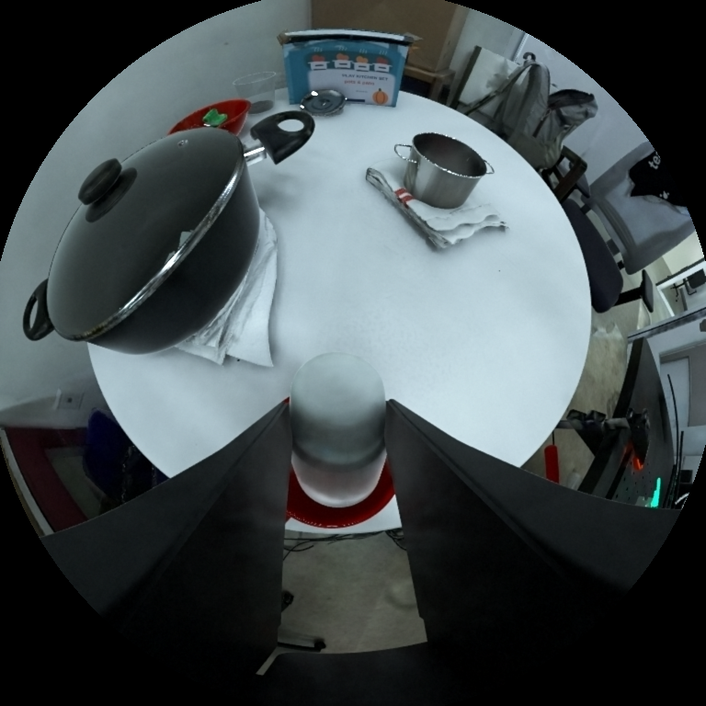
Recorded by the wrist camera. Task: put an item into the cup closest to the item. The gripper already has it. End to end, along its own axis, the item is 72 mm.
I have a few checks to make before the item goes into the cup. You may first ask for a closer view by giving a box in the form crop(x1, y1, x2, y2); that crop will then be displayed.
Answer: crop(100, 310, 450, 660)
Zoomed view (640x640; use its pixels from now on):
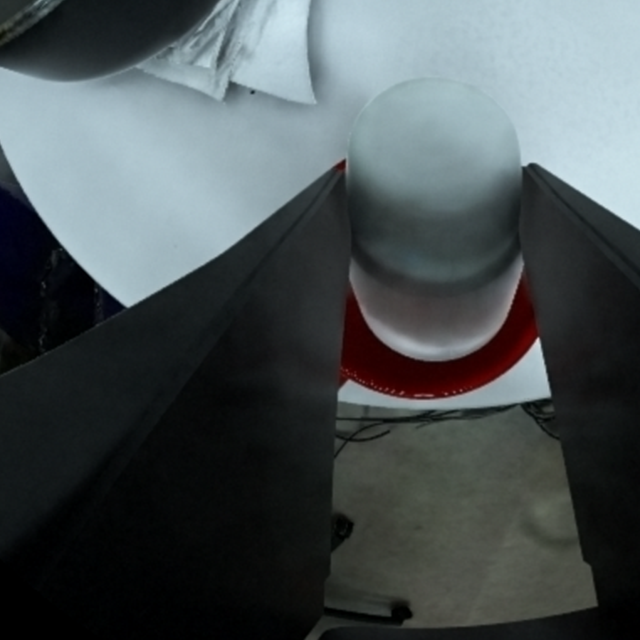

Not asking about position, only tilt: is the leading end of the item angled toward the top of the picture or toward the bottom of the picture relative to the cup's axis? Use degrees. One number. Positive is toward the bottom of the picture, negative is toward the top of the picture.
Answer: 28

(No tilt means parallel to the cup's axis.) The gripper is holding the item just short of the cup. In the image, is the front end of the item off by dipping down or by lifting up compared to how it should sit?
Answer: down

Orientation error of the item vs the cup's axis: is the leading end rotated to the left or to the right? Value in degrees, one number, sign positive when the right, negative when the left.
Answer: 1

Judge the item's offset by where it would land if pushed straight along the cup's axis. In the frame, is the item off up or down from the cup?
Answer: up

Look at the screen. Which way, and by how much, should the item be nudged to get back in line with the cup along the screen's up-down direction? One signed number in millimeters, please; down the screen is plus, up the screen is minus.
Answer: +1.3 mm

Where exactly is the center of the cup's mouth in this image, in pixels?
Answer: (420,277)

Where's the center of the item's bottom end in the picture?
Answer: (434,285)

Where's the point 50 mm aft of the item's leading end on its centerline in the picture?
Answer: (435,223)

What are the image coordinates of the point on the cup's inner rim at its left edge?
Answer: (296,272)

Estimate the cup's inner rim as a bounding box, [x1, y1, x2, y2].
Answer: [297, 153, 545, 389]

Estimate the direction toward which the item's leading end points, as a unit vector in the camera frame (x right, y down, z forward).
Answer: [-0.06, 0.64, 0.77]

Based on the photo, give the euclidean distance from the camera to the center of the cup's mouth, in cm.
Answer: 15.3 cm

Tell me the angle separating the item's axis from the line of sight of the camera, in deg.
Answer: 14°

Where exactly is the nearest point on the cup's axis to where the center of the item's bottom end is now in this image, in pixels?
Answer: (420,289)

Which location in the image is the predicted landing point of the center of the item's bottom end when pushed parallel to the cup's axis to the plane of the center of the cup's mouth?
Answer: (434,274)

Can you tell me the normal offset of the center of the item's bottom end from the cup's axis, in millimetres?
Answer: 4.4 mm
